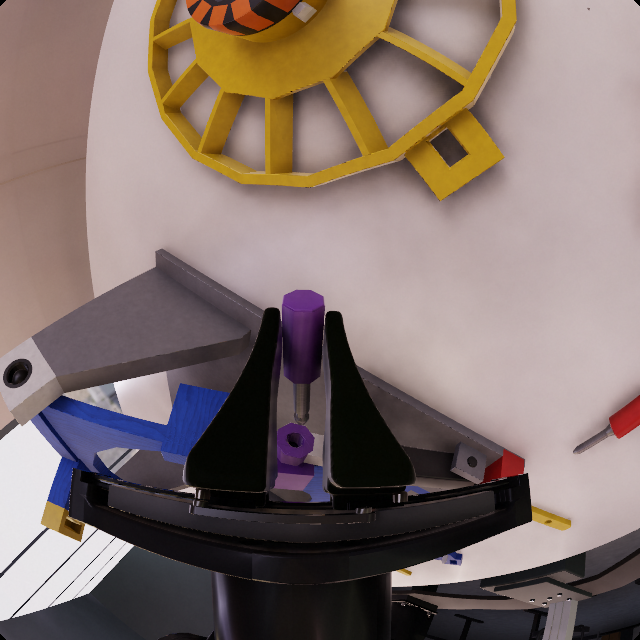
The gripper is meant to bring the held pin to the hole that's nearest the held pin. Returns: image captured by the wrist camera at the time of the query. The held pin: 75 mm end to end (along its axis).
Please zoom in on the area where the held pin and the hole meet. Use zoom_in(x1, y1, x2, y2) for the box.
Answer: zoom_in(250, 370, 350, 470)
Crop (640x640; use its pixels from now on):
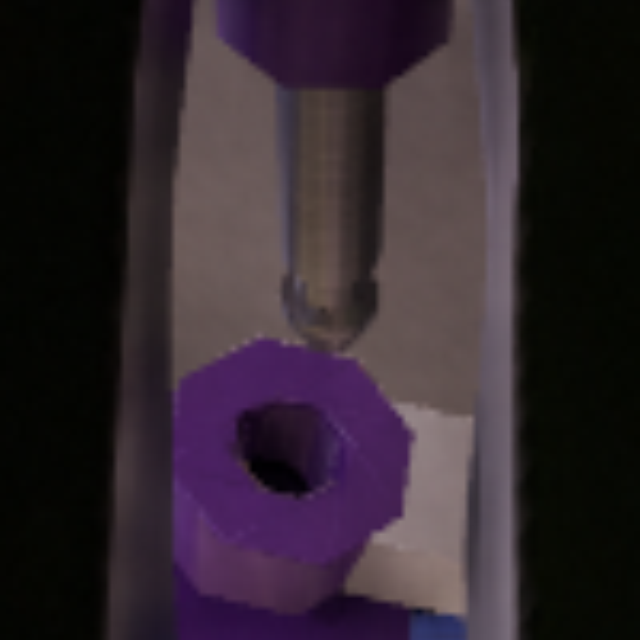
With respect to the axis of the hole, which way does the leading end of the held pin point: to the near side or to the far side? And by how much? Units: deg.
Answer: Near side, 1°
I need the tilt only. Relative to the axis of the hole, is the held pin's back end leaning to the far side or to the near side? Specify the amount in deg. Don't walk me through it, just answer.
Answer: Far side, 1°
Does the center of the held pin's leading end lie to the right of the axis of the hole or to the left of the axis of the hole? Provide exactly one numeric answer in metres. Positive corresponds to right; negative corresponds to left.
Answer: -0.0008
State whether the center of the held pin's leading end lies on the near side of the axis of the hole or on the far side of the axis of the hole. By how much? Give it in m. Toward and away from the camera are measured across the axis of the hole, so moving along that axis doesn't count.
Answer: Far side, 0.0016 m
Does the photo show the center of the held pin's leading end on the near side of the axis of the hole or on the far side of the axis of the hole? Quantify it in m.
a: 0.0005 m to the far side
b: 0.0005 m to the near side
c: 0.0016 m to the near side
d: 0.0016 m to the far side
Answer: d
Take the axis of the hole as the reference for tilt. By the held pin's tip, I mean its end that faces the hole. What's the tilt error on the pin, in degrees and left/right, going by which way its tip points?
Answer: 13° right
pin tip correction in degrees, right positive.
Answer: -13
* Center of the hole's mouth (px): [291, 449]
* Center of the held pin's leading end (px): [329, 336]
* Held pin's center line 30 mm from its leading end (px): [332, 89]
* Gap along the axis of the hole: 0.0170 m
